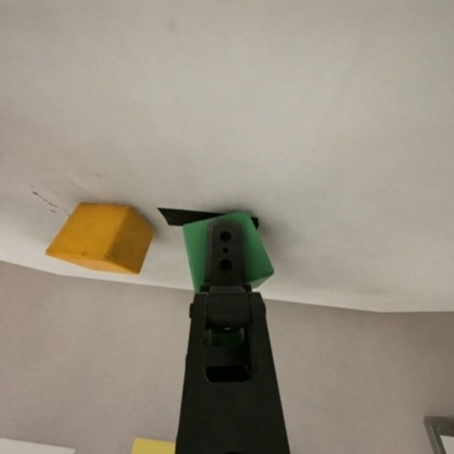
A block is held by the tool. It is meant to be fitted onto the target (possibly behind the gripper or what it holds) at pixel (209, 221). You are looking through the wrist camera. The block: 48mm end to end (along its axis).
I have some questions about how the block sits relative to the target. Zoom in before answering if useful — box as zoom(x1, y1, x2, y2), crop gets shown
zoom(100, 100, 320, 320)
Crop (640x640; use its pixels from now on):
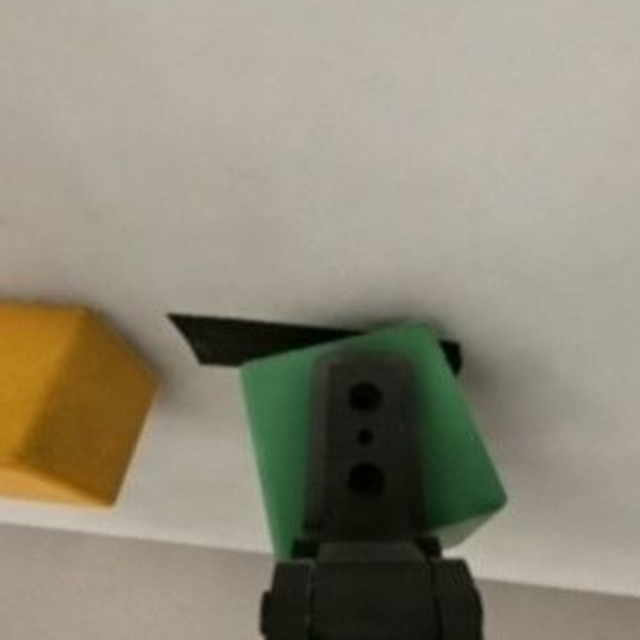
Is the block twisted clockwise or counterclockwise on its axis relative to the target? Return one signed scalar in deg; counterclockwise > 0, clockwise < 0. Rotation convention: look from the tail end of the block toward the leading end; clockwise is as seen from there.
-1
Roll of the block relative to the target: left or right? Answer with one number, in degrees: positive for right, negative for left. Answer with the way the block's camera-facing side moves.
1
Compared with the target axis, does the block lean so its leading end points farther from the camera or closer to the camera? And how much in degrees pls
Farther, 4°
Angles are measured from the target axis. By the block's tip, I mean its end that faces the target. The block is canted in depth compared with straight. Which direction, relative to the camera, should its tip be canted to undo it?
Toward the camera
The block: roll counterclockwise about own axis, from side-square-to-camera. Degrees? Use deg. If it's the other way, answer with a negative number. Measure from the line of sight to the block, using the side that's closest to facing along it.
-7
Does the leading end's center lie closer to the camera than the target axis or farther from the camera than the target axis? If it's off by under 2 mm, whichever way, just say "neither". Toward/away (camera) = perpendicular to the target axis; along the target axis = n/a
Closer
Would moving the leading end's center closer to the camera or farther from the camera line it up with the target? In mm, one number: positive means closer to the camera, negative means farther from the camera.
-6.8
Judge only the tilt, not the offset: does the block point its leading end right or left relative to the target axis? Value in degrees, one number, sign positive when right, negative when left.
-23
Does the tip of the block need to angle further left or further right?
Further right
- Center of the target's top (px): (319, 354)
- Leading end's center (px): (338, 384)
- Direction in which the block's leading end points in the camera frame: [-0.29, -0.83, 0.47]
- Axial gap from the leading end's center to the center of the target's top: 12.6 mm
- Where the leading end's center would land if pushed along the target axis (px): (344, 346)
